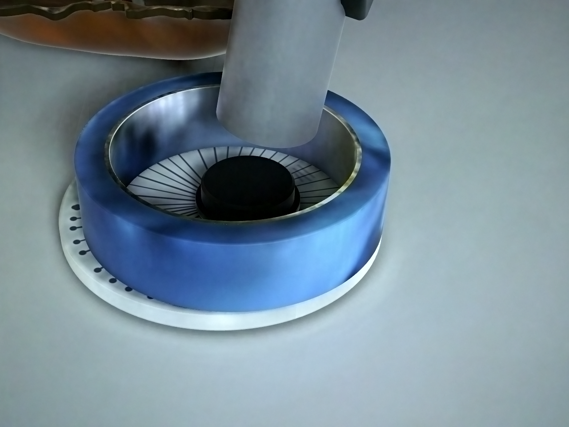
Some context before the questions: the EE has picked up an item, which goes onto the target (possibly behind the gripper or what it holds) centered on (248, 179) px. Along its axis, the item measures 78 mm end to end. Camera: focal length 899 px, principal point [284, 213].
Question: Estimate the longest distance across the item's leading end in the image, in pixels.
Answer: 103 px
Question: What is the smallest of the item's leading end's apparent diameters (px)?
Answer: 53 px
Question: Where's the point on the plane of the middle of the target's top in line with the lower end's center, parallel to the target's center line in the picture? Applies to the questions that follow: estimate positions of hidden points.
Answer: [266, 172]
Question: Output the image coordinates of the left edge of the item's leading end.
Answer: [216, 110]
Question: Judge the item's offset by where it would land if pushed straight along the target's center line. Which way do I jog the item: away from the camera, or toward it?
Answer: toward
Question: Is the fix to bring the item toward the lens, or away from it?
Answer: Toward the lens, 4.0 mm.
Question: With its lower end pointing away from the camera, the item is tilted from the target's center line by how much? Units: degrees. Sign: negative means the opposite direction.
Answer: 1
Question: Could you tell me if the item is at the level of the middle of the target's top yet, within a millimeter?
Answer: no
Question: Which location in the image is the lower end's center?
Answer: [267, 118]
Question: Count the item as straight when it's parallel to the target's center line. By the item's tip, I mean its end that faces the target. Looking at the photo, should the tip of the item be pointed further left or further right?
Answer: It should be pointed further right.
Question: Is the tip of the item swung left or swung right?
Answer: It's swung left.
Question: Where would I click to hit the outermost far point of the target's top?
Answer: [248, 153]
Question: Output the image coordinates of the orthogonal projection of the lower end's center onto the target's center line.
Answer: [248, 125]
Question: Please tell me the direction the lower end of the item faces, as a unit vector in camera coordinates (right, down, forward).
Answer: [-0.19, 0.78, 0.60]
